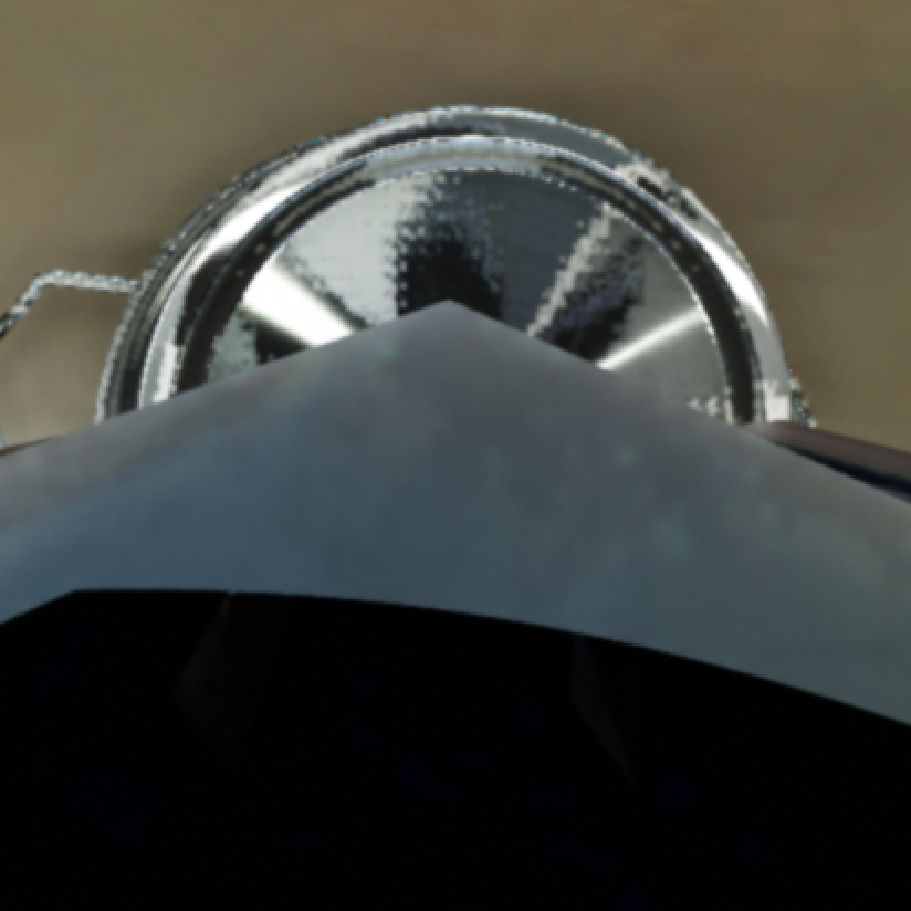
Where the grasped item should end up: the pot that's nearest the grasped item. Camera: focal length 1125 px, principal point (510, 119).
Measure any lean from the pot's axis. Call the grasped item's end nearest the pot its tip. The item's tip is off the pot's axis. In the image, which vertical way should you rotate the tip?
Down
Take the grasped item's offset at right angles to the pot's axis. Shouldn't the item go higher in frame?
No
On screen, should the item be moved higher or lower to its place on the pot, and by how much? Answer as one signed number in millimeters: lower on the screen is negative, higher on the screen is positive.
-1 mm
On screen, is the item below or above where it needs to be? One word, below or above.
above
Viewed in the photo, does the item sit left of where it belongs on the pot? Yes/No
No
